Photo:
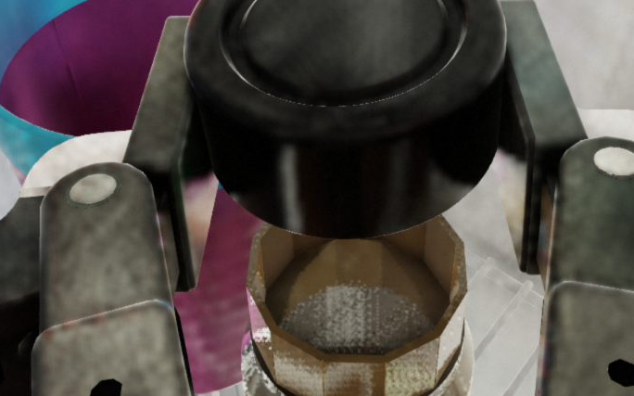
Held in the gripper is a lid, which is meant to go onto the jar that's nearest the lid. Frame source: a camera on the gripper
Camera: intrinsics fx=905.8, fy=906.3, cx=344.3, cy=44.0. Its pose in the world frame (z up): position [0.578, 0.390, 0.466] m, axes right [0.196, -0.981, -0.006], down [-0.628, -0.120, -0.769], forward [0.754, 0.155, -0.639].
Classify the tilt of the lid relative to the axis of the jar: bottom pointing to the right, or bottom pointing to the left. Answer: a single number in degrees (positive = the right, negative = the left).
3
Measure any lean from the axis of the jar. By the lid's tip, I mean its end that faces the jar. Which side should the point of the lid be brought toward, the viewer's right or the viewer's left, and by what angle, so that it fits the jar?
The viewer's left, 3°
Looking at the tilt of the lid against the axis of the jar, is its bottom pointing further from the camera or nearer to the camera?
further
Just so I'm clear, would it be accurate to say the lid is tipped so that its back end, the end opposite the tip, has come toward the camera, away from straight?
Yes
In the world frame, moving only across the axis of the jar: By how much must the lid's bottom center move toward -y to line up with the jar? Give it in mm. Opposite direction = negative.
0.9
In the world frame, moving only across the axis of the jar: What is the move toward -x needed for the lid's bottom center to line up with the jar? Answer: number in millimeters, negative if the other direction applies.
1.6
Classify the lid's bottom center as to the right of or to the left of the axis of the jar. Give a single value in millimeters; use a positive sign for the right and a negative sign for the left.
-0.6
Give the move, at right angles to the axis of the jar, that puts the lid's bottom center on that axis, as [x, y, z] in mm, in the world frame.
[-1.6, -0.9, 0.0]
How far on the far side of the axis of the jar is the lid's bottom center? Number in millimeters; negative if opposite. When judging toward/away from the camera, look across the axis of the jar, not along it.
1.8
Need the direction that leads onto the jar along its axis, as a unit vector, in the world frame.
[0.00, 0.00, -1.00]
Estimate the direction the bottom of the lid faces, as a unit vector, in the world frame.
[0.05, -0.05, -1.00]
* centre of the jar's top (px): [356, 263]
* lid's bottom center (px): [352, 119]
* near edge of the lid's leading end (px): [352, 241]
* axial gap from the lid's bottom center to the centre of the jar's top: 32.3 mm
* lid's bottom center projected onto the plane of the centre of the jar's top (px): [352, 254]
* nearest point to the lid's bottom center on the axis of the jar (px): [356, 128]
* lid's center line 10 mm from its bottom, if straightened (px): [352, 69]
